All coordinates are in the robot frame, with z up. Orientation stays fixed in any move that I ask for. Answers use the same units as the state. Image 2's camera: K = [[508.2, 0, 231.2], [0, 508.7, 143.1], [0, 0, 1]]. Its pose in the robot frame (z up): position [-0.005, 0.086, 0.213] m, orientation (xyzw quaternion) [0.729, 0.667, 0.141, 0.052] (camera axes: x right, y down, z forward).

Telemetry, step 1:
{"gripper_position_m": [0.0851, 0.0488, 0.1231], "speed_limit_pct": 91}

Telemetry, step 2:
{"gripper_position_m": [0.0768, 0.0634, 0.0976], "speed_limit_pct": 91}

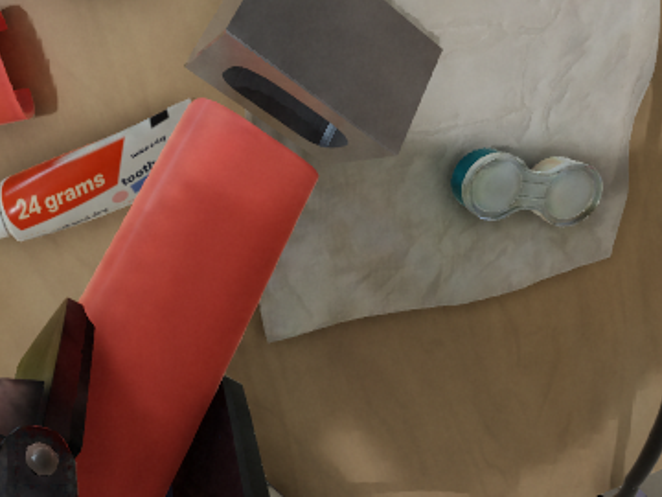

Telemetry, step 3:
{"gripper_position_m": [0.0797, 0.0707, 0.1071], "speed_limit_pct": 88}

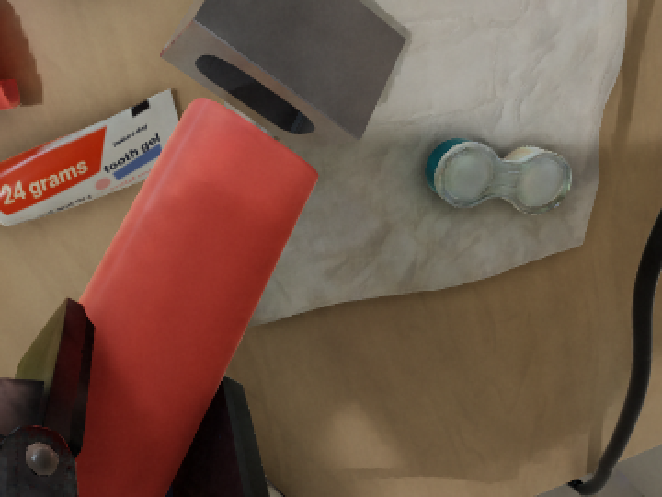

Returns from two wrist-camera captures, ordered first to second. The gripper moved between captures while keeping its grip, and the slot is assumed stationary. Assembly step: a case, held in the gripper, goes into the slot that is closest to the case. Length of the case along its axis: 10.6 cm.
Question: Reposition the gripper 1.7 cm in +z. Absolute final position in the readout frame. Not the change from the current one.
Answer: [0.0797, 0.0707, 0.1241]
